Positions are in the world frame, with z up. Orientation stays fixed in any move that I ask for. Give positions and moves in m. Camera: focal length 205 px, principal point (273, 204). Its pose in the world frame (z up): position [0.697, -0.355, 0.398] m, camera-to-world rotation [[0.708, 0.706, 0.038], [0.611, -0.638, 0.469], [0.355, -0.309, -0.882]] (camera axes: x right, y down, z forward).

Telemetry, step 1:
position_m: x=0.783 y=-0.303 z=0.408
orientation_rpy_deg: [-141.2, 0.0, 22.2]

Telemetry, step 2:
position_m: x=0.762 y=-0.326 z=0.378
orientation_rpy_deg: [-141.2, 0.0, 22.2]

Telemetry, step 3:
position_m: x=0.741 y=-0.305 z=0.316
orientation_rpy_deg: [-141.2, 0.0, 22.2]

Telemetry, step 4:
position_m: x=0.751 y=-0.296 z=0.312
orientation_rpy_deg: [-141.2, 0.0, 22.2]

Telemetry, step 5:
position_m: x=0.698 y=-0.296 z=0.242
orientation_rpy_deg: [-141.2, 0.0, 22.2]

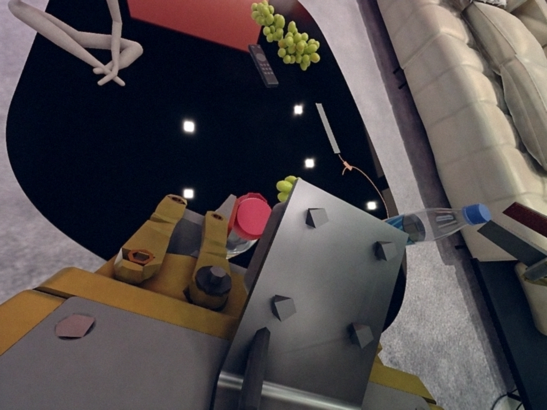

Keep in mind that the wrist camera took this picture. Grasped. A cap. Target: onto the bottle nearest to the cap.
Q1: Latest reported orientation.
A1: [-141.2, 0.0, 22.2]
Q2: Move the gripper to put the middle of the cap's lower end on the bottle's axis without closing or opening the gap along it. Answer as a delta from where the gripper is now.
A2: x=-0.007 y=0.017 z=0.000
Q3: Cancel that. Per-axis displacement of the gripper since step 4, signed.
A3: x=-0.053 y=0.000 z=-0.070
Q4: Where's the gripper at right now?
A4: x=0.698 y=-0.296 z=0.242
